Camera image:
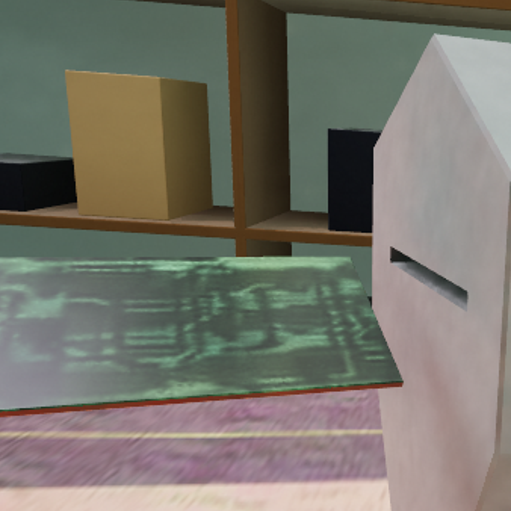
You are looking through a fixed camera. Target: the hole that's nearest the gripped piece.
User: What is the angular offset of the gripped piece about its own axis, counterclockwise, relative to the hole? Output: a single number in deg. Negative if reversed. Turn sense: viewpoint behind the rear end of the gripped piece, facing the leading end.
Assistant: -18

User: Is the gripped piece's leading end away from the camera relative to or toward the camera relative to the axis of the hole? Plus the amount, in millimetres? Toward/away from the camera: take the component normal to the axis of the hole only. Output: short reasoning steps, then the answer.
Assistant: Leading end at (374, 315), hole at (424, 275)
Gap along the axis ≈ 10.0 mm
Pushed straight in, it lands at (429, 312)
Its miss has a component of 3.6 px toward the camera
Scale that way ≈ 1.81 px/mm
Offset = 3.6 / 1.81 = 2.0 mm
Final answer: Toward, 2.0 mm

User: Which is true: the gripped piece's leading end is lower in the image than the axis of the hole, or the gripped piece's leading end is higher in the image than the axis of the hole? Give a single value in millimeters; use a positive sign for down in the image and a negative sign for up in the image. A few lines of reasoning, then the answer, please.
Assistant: Leading end at (374, 315), hole at (424, 275)
Gap along the axis ≈ 10.0 mm
Pushed straight in, it lands at (429, 312)
Its miss has a component of 37.6 px down in the image
Scale that way ≈ 5.59 px/mm
Offset = 37.6 / 5.59 = 6.7 mm
Final answer: 6.7

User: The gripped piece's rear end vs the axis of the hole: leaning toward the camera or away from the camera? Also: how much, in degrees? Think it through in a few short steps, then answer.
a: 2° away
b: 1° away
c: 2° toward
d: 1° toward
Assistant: Leading end at (374, 315)
50 mm back along its center line: (32, 327)
If it were straight, that would be at (31, 330)
The difference has a component of 1.1 px away from the camera
At about 0.8 px/mm, that's 1.1 / 0.8 = 1.4 mm
Its rear end leans asin(1.4 / 50) = 2° that way, so its leading end points toward the camera
Final answer: a

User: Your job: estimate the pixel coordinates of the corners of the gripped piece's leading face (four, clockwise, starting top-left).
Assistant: (350, 256), (404, 381), (403, 387), (350, 261)

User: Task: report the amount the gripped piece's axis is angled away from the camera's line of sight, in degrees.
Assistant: 77°

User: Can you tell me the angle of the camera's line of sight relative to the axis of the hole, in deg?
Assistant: 71°

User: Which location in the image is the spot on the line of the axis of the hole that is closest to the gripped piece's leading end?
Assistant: (369, 276)
